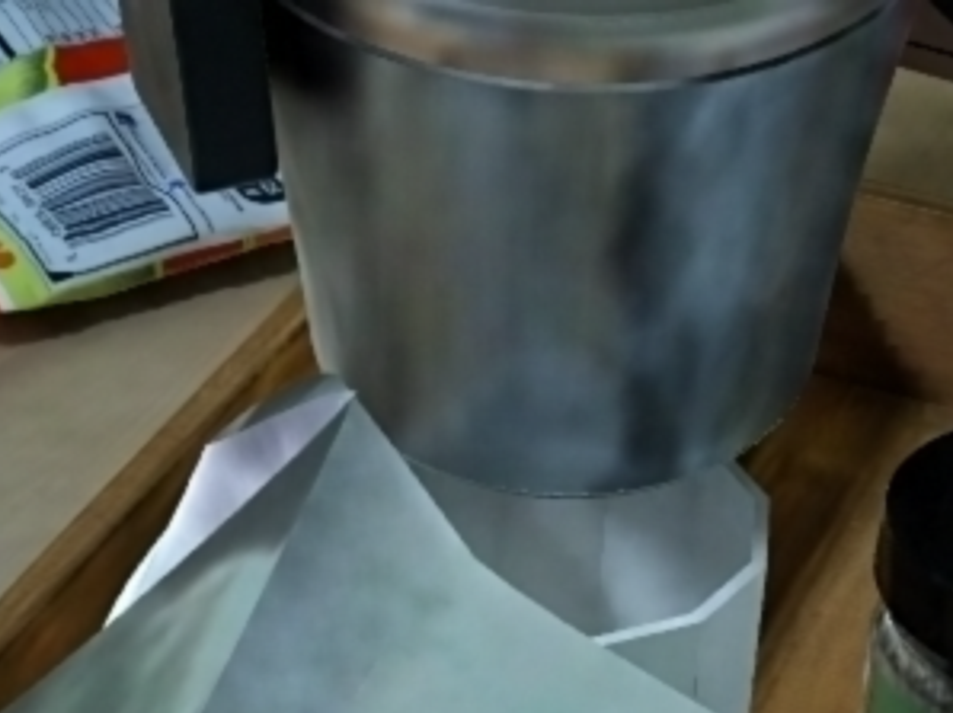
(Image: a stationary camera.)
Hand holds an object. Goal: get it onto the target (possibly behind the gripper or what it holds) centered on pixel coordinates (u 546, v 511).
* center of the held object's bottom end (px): (565, 322)
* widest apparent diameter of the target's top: 450 px
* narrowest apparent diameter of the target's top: 253 px
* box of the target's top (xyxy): [321, 391, 770, 645]
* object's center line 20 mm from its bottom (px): (570, 158)
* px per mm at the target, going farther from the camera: 6.0
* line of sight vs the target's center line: 56°
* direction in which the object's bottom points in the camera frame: [-0.04, 0.68, 0.73]
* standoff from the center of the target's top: 12 mm
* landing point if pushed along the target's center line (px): (558, 425)
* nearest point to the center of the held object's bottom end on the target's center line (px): (553, 406)
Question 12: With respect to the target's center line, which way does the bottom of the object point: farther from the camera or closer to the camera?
farther
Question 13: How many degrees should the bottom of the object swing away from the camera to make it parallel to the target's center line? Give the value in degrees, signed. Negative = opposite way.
-11
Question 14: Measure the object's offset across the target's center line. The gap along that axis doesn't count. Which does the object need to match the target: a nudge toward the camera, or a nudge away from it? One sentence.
It needs a nudge toward the camera.
